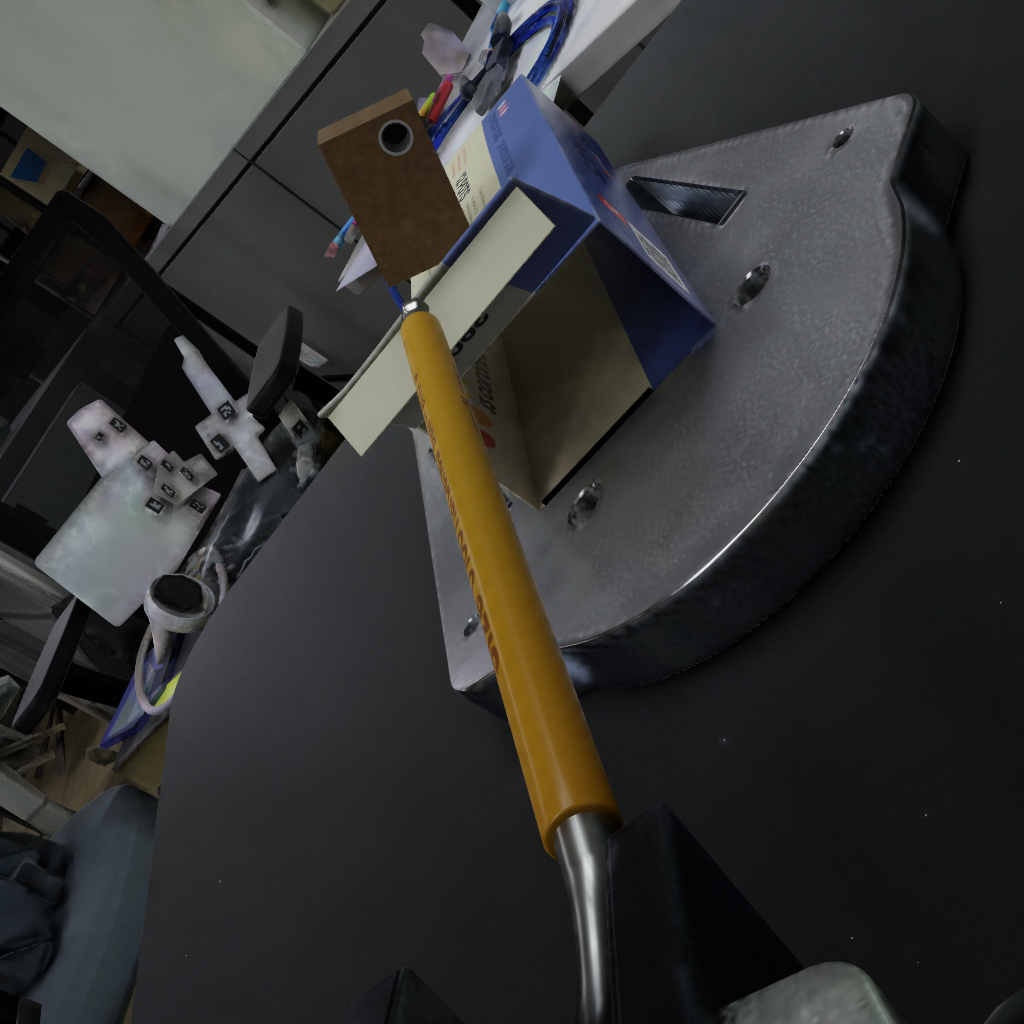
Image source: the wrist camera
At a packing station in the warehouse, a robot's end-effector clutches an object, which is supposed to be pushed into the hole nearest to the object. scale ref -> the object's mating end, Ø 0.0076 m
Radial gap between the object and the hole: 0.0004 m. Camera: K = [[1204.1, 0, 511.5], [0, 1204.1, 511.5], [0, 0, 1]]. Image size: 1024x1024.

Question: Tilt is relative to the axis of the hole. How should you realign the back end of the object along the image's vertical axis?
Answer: Tilt it up
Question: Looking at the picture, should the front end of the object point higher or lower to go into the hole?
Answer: lower
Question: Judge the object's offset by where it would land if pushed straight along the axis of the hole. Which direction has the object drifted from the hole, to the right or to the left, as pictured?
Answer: It has drifted to the left.
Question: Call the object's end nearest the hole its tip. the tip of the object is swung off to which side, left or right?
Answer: left
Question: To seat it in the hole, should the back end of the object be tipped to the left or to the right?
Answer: left
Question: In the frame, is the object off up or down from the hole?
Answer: down
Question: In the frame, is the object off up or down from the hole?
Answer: down
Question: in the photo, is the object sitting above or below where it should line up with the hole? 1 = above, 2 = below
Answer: 2
